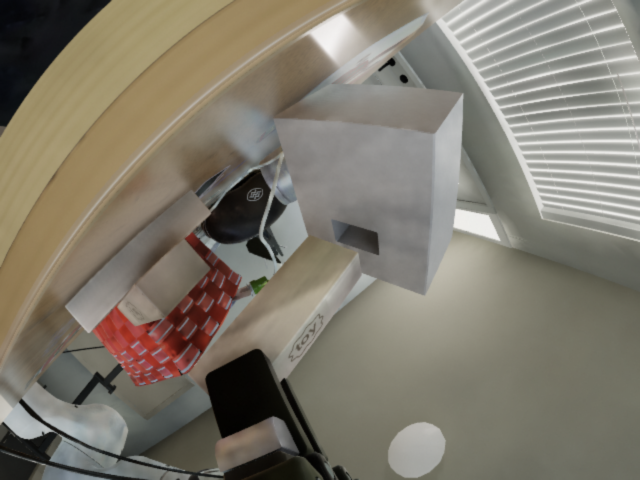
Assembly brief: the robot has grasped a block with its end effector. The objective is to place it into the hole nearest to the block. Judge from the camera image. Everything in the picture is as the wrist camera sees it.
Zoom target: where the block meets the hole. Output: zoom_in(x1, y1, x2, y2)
zoom_in(240, 170, 450, 380)
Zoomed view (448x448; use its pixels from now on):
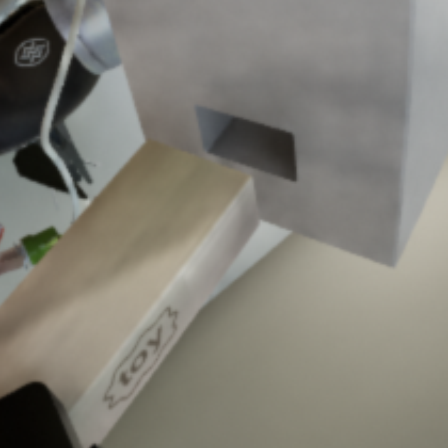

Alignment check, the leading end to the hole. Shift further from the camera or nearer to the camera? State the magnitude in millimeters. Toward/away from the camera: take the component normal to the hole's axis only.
further, 9 mm

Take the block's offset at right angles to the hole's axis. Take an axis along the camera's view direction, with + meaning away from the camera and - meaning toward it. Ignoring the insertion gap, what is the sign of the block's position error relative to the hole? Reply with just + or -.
-

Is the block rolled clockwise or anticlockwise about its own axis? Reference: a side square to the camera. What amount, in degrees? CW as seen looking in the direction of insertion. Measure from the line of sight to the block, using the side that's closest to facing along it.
anticlockwise, 32°

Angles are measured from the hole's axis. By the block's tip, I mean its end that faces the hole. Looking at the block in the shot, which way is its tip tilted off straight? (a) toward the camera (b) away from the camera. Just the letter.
a
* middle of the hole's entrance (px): [245, 143]
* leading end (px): [204, 180]
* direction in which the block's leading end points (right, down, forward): [0.56, -0.66, 0.50]
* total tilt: 2°
